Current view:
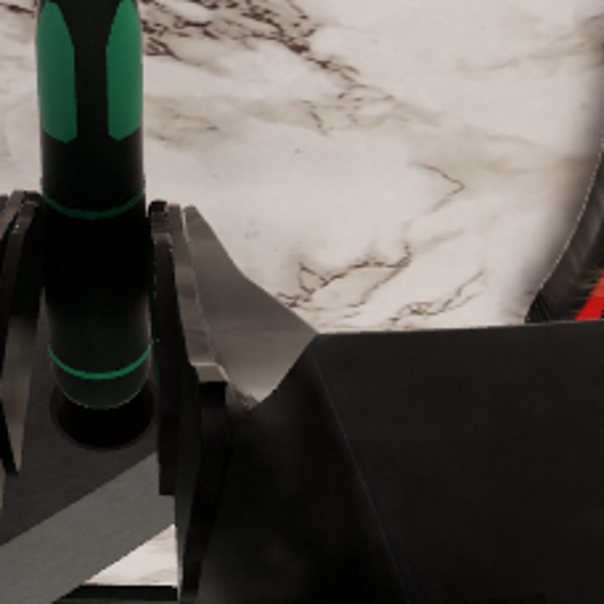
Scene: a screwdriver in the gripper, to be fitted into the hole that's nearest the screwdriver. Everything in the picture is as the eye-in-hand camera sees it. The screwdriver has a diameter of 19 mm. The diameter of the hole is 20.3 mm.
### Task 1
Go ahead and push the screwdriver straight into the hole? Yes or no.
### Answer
No. Tilt the screwdriver's tail end 3° nearer to the camera, pivoting on its leading end. Move the screwdriver 0.0017 m further from the camera. Then guide it straight in.
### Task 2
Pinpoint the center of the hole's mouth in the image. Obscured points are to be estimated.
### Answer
(104, 405)
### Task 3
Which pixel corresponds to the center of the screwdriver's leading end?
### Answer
(100, 377)
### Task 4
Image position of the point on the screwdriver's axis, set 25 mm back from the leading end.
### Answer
(96, 287)
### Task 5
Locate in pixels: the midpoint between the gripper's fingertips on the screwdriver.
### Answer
(93, 200)
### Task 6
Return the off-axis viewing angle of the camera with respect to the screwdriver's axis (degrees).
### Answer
39°
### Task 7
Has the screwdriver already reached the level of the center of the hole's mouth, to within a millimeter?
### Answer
no
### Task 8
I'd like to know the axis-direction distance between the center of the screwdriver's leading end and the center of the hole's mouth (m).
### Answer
0.0121 m
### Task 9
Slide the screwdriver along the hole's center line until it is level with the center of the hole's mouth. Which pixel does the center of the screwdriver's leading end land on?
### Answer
(103, 411)
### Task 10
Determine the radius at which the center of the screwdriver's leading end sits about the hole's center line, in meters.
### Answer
0.0017 m
